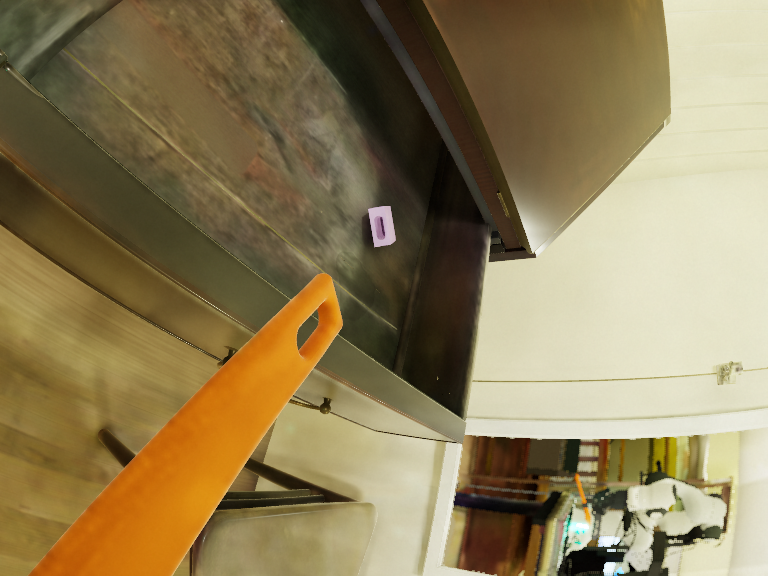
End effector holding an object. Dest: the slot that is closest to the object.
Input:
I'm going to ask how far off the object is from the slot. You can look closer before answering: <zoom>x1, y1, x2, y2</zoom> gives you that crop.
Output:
<zoom>220, 120, 490, 390</zoom>
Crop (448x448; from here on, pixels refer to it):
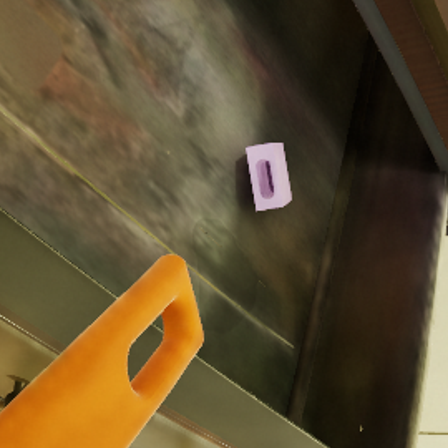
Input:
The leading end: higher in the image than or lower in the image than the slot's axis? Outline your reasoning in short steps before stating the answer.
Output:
Leading end at (184, 299), slot at (265, 179)
Gap along the axis ≈ 221.2 mm
Pushed straight in, it lands at (290, 203)
Its miss has a component of 24.5 px down in the image
Scale that way ≈ 1.84 px/mm
Offset = 24.5 / 1.84 = 13.3 mm
Final answer: Lower
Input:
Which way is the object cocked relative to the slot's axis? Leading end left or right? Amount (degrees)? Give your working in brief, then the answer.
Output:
Leading end at (184, 299)
30 mm back along its center line: (127, 368)
If it were straight, that would be at (138, 341)
The difference has a component of 13.1 px left
At about 5.64 px/mm, that's 13.1 / 5.64 = 2.3 mm
Its back end leans asin(2.3 / 30) = 4° that way, so its leading end points right
Final answer: 4 degrees right
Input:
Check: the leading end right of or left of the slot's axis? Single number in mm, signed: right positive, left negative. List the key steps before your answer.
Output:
Leading end at (184, 299), slot at (265, 179)
Gap along the axis ≈ 221.2 mm
Pushed straight in, it lands at (290, 203)
Its miss has a component of 25.2 px right
Scale that way ≈ 1.84 px/mm
Offset = 25.2 / 1.84 = 13.7 mm
Final answer: +13.7
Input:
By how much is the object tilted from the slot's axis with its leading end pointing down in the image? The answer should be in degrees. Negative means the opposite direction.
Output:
-10
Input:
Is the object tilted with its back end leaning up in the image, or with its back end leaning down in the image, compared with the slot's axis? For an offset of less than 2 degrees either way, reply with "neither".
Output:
Down
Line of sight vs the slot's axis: 8 degrees
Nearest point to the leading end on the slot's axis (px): (119, 234)
